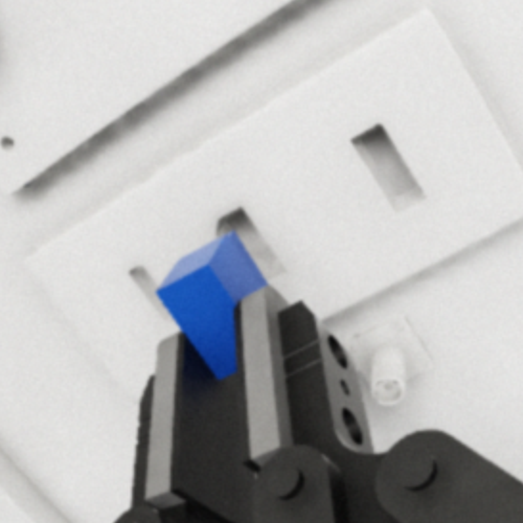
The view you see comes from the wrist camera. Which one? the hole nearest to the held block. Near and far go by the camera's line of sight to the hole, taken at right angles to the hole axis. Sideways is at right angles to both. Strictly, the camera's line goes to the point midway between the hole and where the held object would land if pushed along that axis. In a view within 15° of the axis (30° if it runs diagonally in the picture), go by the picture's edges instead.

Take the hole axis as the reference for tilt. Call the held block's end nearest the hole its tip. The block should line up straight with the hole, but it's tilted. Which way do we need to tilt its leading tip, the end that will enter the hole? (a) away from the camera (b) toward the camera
b
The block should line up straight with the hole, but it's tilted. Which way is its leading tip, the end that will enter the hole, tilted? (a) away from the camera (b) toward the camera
a
